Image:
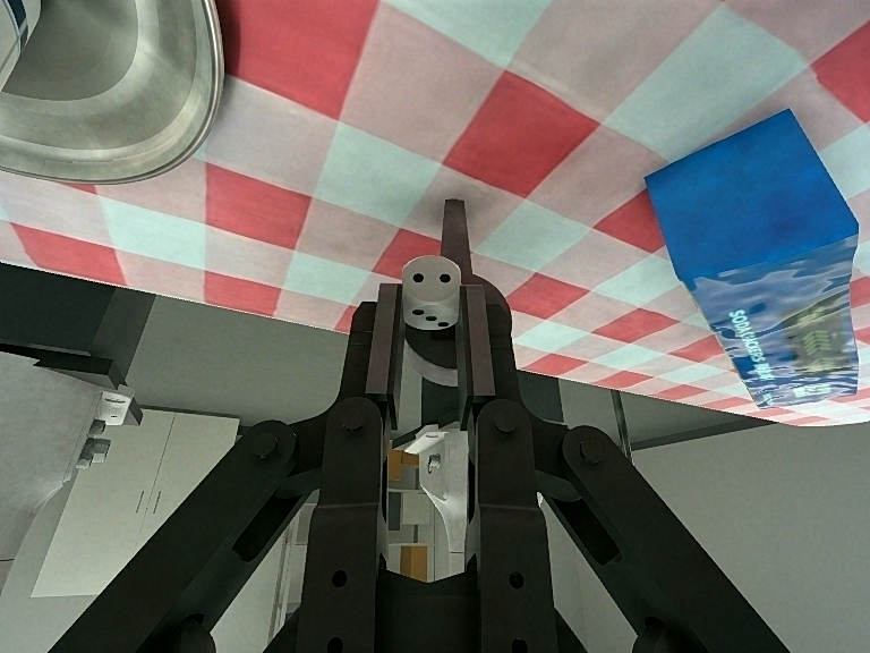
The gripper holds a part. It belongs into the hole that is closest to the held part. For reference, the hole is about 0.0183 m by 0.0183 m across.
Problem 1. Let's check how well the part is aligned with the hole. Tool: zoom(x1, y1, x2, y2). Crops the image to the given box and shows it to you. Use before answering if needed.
zoom(340, 220, 510, 390)
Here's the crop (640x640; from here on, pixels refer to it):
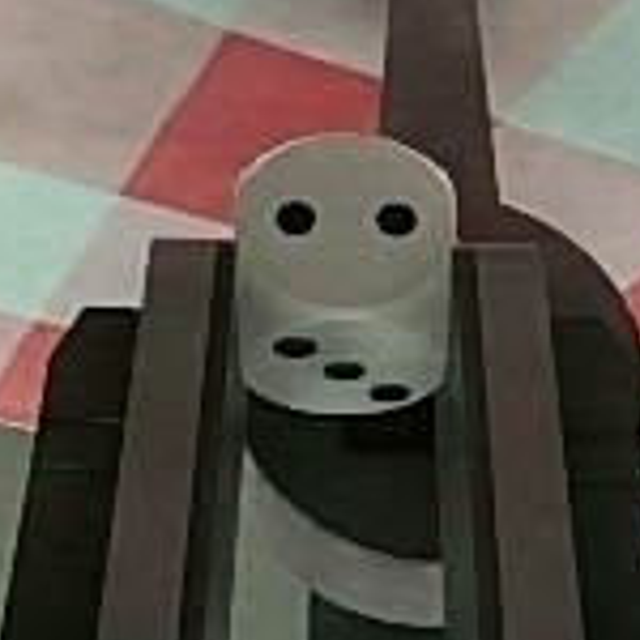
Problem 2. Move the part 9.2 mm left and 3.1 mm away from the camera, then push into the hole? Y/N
No. That move goes the wrong way. Shift the part 9.2 mm right and 3.1 mm away from the camera. Then slide it straight in.
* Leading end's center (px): [341, 329]
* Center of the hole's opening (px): [438, 366]
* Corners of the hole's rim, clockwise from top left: [344, 281], [530, 286], [537, 455], [340, 450]
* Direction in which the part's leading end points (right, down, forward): [-0.03, 0.45, 0.89]
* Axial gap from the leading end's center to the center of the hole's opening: 10.5 mm
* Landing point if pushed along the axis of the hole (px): [339, 384]
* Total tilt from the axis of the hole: 0°
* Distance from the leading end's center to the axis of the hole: 9.7 mm
